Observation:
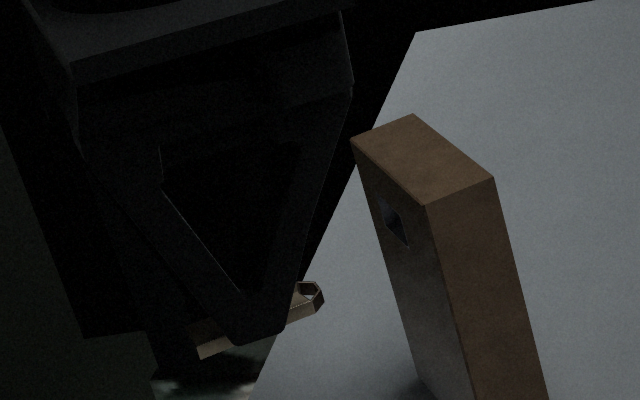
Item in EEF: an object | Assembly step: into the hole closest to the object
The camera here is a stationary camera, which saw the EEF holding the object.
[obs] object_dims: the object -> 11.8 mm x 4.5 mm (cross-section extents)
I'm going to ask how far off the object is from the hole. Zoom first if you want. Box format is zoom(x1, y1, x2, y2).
zoom(180, 60, 520, 400)
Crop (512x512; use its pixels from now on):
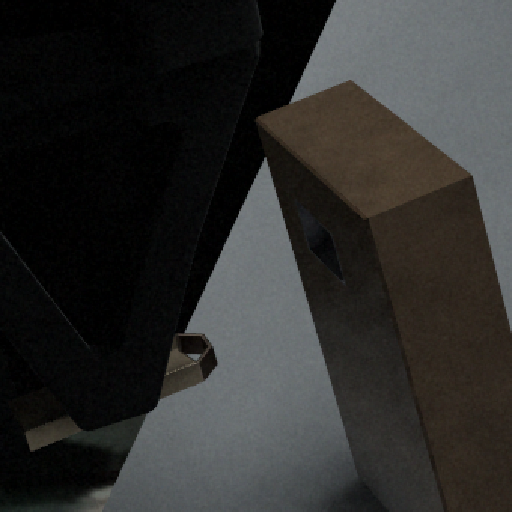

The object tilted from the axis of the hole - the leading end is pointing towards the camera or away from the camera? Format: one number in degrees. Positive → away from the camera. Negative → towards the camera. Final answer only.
-0.6

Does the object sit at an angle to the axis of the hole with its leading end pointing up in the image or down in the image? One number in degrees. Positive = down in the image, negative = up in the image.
0.7

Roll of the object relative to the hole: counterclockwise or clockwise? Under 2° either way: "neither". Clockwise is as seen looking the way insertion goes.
clockwise

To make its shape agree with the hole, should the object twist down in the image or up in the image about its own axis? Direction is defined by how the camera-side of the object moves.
up

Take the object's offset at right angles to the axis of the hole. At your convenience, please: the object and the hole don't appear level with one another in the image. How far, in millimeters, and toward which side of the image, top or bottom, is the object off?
Toward the bottom, 10.4 mm

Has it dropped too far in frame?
Yes

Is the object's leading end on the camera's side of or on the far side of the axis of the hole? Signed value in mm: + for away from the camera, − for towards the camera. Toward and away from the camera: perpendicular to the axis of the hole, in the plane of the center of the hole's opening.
-1.3

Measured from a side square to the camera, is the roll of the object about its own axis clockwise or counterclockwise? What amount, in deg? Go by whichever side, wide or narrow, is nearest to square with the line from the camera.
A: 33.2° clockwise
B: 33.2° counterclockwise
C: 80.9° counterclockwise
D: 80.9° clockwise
A
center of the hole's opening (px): [320, 242]
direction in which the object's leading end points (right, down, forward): [0.92, -0.36, 0.18]

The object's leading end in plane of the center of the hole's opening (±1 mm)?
no
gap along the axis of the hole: 26.7 mm
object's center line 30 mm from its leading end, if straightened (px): [58, 412]
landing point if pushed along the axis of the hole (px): [343, 293]
